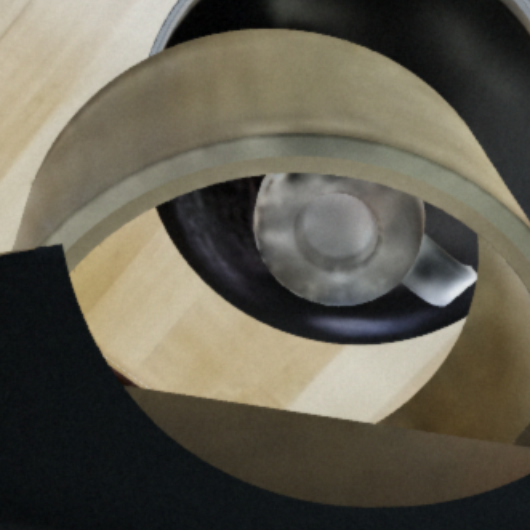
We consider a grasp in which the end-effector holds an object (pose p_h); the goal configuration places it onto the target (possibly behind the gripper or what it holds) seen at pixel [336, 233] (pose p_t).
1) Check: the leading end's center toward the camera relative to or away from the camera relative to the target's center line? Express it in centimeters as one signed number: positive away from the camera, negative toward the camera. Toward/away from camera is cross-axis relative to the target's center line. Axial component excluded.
0.27

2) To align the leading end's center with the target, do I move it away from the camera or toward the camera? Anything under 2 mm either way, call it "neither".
toward

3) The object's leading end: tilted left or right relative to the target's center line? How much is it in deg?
10° left

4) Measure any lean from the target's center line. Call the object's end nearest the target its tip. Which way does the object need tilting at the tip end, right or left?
Right

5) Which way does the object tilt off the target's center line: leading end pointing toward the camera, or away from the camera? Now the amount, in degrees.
4° away
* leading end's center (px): x=267, y=268
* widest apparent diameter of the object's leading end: 487 px
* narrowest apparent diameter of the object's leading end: 446 px
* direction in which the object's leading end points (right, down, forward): [-0.11, -0.40, 0.91]
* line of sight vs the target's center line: 23°
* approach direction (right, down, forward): [0.07, -0.43, 0.90]
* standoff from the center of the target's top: 1.09 cm
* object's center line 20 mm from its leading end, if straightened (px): x=247, y=336
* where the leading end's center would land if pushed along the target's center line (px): x=277, y=236
